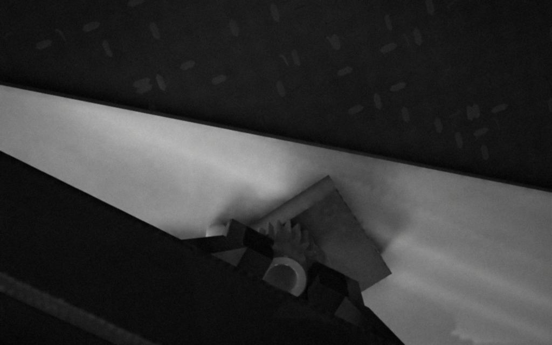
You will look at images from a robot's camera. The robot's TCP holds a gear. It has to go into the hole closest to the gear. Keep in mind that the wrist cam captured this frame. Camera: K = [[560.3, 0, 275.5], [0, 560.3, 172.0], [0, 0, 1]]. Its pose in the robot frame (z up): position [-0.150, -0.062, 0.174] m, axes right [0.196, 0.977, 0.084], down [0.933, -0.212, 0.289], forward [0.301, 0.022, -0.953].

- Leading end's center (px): (281, 251)
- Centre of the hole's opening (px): (296, 273)
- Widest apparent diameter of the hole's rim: 71 px
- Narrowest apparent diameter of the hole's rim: 63 px
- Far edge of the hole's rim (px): (303, 303)
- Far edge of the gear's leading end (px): (288, 281)
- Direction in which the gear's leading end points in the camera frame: [0.01, -0.28, 0.96]
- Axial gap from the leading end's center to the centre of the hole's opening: 2.8 mm
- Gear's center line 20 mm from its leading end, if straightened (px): (287, 279)

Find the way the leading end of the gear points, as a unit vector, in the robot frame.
[0.03, 0.09, -1.00]

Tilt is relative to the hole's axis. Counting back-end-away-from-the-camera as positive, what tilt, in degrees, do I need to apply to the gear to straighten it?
2 degrees

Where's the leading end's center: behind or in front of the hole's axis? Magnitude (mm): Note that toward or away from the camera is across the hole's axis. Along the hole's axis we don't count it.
In front, 10.6 mm

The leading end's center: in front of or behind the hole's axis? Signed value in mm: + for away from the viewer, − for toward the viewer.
-10.6

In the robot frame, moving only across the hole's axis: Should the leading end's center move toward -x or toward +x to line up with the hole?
+x

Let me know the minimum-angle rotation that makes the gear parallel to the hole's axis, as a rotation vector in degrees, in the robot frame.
[-5, 2, 0]

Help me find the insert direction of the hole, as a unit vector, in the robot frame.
[0.00, 0.00, -1.00]

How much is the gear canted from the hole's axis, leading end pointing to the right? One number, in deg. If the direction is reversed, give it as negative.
5

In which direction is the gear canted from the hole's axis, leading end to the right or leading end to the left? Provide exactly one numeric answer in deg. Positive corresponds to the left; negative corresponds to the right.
-5
